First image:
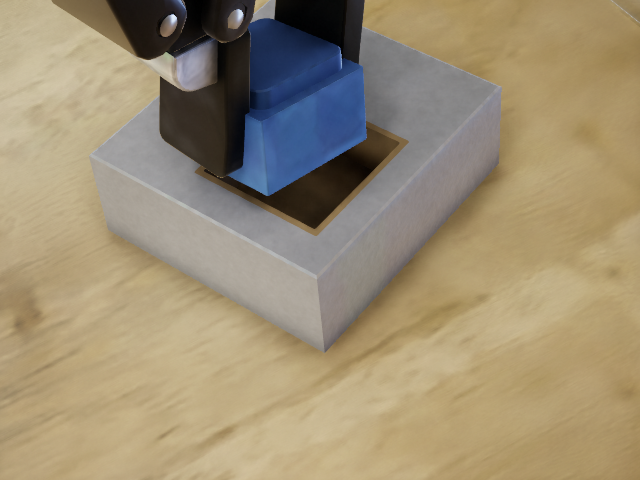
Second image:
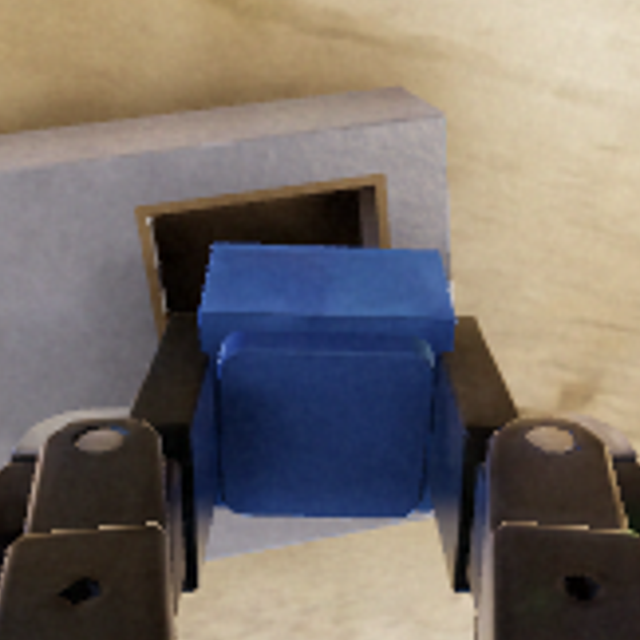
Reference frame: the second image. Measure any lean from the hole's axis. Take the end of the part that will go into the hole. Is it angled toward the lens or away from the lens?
Toward the lens
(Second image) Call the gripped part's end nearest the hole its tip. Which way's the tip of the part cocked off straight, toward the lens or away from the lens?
Toward
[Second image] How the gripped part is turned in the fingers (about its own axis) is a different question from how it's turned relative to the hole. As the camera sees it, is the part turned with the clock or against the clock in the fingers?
with
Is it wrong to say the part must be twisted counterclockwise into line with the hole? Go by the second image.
No
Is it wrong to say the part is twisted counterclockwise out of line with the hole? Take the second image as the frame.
Yes
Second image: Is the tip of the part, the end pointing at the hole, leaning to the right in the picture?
Yes
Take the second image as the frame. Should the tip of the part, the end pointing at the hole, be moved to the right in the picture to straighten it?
No
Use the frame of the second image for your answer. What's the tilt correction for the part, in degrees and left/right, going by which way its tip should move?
12° left
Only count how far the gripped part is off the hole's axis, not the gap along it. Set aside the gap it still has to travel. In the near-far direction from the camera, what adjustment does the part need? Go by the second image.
Move it nearer the camera.
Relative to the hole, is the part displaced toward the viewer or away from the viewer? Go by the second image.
Away from the viewer
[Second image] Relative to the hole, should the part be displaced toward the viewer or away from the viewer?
Toward the viewer
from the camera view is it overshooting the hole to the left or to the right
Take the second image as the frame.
to the right
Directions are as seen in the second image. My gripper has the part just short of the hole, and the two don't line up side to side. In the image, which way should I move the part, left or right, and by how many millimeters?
Left, 4.4 mm
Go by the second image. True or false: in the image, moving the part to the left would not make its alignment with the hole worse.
True
